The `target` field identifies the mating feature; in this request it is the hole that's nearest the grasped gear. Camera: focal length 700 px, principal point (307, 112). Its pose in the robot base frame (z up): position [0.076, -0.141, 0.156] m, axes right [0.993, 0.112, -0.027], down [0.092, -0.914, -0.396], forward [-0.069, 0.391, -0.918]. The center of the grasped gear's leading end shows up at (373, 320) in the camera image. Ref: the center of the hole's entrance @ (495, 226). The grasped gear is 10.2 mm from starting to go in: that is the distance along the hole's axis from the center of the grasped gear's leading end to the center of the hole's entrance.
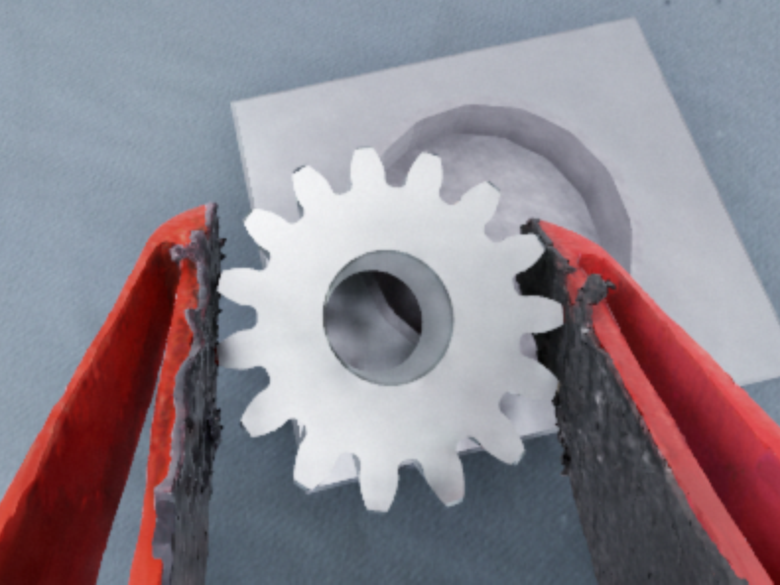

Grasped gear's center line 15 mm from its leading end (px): (380, 318)
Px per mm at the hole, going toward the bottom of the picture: 5.6
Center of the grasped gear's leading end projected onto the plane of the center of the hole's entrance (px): (369, 327)
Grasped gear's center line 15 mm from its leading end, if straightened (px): (379, 306)

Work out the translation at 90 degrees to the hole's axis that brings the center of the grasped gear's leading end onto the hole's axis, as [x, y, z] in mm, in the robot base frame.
[20.8, 19.6, 0.0]

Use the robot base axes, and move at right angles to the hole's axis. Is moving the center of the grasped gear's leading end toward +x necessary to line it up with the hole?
Yes

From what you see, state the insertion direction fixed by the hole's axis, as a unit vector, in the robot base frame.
[0.00, 0.00, -1.00]

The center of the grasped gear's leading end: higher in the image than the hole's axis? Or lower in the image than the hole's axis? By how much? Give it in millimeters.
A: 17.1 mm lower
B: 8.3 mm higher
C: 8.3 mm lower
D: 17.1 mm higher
A

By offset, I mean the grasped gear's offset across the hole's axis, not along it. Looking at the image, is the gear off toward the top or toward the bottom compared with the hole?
It's off toward the bottom of the image.

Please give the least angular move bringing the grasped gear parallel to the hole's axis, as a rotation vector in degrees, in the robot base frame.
[-6, -1, 0]

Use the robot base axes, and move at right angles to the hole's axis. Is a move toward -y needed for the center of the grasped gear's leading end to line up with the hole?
No

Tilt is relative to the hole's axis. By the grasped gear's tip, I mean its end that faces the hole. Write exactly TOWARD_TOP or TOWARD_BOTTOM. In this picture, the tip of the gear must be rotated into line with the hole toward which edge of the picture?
TOWARD_BOTTOM

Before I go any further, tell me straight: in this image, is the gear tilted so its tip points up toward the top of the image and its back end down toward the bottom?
Yes
